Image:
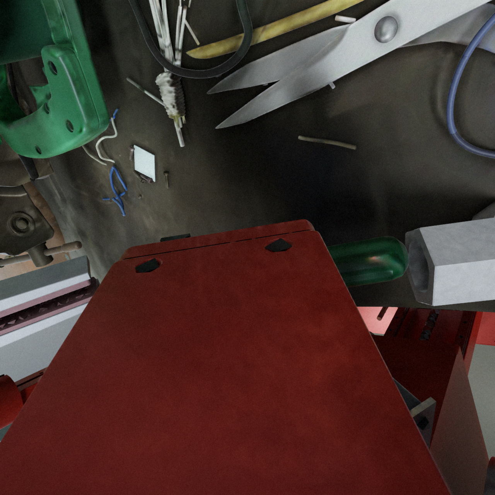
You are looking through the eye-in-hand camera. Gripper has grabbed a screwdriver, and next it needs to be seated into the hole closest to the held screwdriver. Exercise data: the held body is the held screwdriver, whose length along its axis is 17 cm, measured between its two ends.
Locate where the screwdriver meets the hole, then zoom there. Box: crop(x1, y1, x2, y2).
crop(320, 200, 440, 320)
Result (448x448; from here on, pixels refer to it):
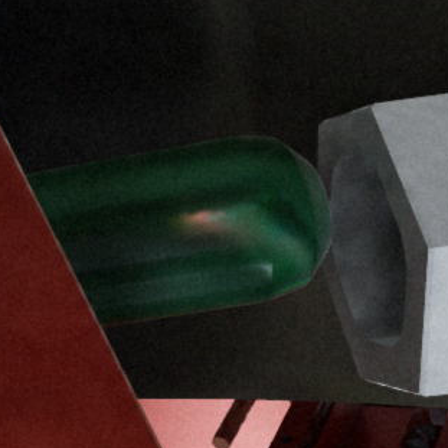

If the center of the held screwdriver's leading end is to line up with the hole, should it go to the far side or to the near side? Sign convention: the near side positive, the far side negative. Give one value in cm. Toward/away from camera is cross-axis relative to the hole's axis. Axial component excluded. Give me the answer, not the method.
0.4

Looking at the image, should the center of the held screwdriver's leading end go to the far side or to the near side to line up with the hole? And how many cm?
Near side, 0.4 cm

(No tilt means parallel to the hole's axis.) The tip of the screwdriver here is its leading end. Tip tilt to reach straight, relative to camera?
3.7° toward the camera.

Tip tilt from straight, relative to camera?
3.7° away from the camera.

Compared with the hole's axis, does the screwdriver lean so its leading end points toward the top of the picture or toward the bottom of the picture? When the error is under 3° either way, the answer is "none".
none

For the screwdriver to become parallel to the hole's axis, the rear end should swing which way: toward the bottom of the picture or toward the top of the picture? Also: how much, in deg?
Up, 2.2°

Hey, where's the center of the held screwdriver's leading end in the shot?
[318, 206]

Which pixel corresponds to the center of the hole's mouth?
[365, 249]

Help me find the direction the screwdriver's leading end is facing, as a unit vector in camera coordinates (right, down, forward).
[0.98, -0.17, -0.07]

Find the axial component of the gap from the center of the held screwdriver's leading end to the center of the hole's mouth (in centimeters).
0.4 cm

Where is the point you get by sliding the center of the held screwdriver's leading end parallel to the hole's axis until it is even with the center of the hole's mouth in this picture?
[347, 203]
